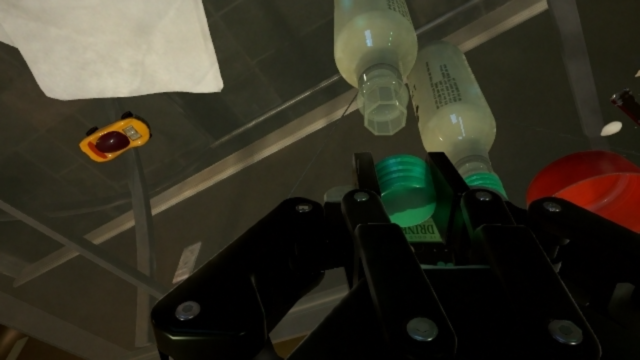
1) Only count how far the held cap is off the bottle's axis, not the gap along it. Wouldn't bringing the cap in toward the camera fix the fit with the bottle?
Yes
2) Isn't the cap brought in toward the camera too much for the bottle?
No
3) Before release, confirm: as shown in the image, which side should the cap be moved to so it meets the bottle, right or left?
Left
